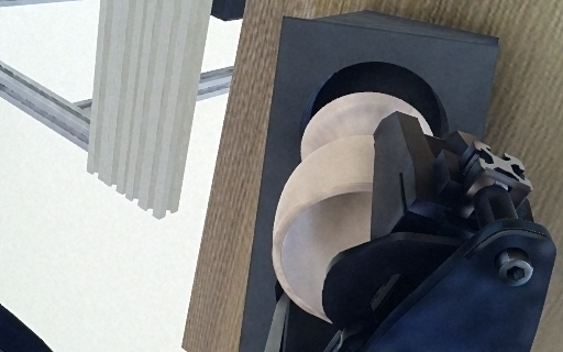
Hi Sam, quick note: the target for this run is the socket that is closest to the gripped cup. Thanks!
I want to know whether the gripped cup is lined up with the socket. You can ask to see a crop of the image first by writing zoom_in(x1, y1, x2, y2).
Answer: zoom_in(220, 0, 550, 330)
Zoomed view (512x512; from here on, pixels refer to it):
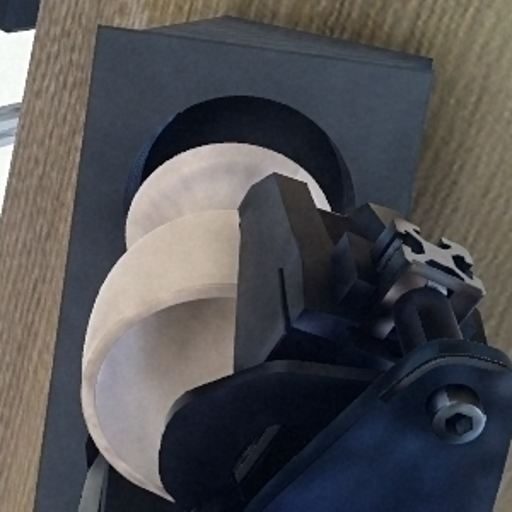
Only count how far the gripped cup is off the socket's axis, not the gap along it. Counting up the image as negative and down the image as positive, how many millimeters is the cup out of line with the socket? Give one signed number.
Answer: +1.9 mm
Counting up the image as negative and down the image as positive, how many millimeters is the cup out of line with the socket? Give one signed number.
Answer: +1.9 mm
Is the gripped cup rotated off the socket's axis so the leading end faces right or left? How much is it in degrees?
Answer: left, 1.6 degrees
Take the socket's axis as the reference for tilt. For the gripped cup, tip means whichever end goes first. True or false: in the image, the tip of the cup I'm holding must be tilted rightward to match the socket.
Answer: True
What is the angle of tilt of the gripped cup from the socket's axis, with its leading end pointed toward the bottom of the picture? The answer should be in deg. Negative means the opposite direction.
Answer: -20.0
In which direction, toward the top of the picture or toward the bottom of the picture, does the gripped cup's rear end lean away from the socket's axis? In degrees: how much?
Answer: down, 20.0 degrees
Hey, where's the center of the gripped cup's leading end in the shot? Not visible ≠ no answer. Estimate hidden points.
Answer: (228, 234)
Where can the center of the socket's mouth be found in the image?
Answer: (237, 212)
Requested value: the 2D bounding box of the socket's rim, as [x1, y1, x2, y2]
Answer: [123, 96, 355, 324]
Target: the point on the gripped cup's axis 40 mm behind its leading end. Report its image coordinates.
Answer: (226, 346)
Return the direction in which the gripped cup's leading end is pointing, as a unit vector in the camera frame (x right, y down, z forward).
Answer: [0.12, -0.52, 0.84]
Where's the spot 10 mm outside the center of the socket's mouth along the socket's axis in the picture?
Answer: (236, 219)
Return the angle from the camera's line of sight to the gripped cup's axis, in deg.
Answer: 29.4 degrees
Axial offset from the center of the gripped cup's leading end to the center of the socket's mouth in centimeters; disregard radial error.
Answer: Hard to tell from nearly end-on: probably 1.30 to 3.70 cm. A look from the side would help.
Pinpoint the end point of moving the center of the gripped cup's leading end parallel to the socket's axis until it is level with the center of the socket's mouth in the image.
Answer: (231, 220)
